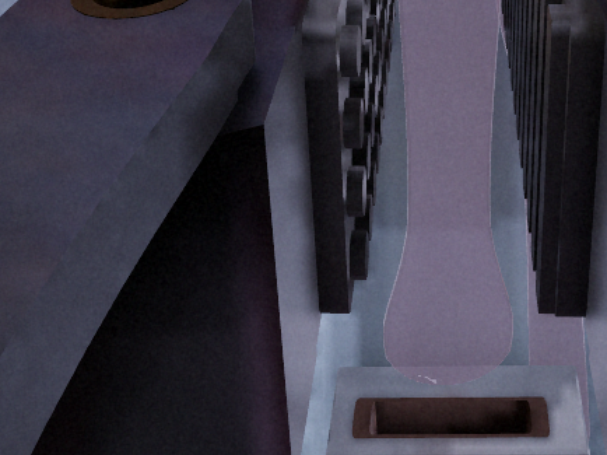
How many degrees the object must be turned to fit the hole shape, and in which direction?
4° clockwise
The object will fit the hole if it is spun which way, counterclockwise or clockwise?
clockwise
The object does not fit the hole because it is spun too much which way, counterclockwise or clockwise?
counterclockwise
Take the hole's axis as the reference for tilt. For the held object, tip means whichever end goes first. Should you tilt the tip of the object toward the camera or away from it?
toward
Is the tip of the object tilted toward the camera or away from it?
away
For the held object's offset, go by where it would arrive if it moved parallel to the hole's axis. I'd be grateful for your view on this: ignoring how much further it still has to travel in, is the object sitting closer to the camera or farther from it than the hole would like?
farther
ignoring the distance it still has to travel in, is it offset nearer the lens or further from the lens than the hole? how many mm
further from the lens, 7.5 mm
